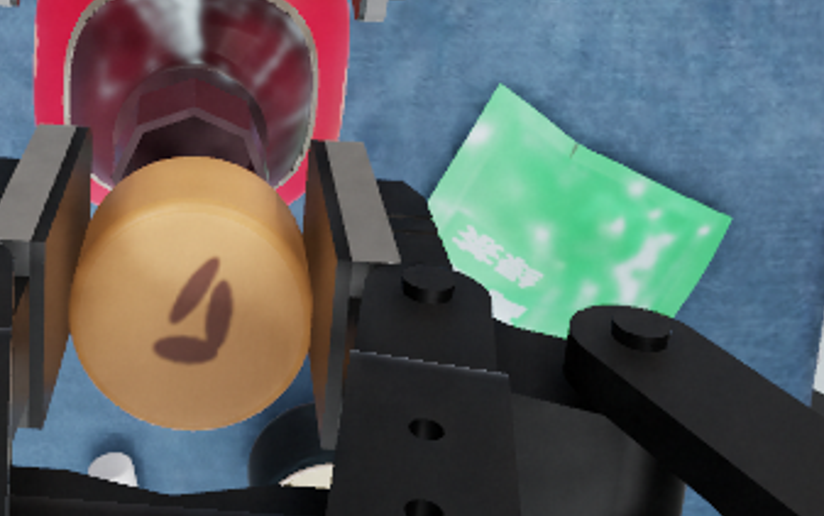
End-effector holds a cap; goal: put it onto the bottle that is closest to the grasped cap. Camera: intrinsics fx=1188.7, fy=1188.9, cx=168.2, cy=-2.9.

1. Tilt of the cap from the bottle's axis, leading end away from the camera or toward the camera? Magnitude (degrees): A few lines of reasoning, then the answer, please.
If it were straight, the cap would be seen about 28° from end-on
It's seen about 22° from end-on
Its back end leans 28 - 22 = 6° toward the camera, so its leading end points away from the camera
So: away, 6 deg

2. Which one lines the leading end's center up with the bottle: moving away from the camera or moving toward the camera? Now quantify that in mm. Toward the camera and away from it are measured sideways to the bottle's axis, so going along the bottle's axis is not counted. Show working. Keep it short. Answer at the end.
Leading end at (193, 264), bottle at (190, 181)
Gap along the axis ≈ 28.8 mm
Pushed straight on, it lands at (192, 177)
Its miss has a component of 3.7 px toward the camera
Scale that way ≈ 5.84 px/mm
Offset = 3.7 / 5.84 = 0.6 mm
So: away, 0.6 mm

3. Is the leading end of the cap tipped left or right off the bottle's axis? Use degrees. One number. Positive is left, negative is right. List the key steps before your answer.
Leading end at (193, 264)
10 mm back along its center line: (191, 294)
If it were straight, that would be at (193, 301)
The difference has a component of 1.8 px left
At about 7.88 px/mm, that's 1.8 / 7.88 = 0.2 mm
Its back end leans asin(0.2 / 10) = 1° that way, so its leading end points right
So: -1
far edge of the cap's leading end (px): (193, 369)
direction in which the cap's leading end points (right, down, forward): [0.04, -0.16, 0.99]
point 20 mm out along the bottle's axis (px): (190, 238)
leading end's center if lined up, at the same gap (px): (190, 268)
